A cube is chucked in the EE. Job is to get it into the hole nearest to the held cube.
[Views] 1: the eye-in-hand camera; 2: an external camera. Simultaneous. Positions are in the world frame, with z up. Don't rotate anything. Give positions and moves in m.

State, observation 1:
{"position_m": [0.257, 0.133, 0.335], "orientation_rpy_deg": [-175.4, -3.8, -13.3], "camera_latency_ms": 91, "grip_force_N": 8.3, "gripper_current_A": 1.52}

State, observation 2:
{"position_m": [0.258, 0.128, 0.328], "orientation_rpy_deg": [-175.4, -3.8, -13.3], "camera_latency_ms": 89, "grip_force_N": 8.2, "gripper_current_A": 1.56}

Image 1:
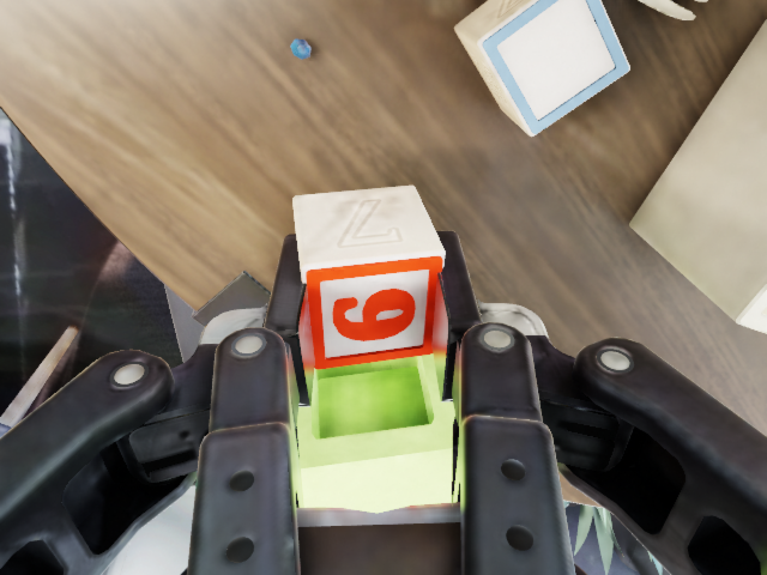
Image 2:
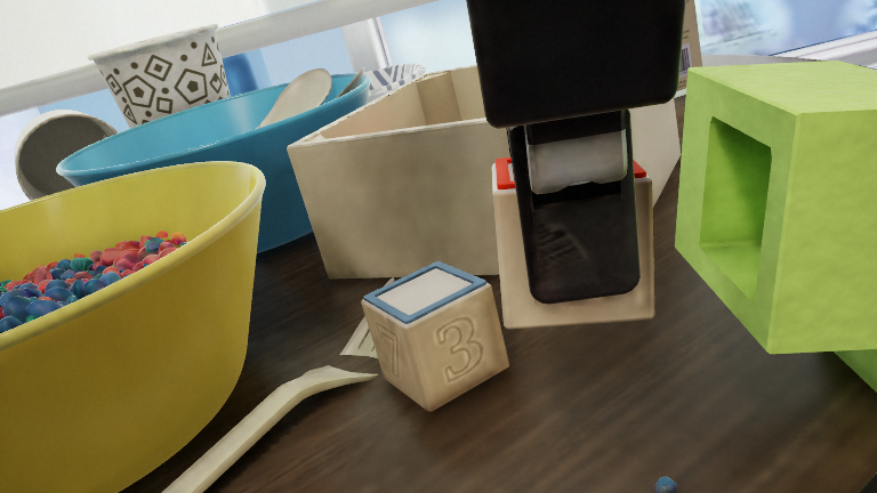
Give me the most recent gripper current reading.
1.56 A
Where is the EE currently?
[0.258, 0.128, 0.328]
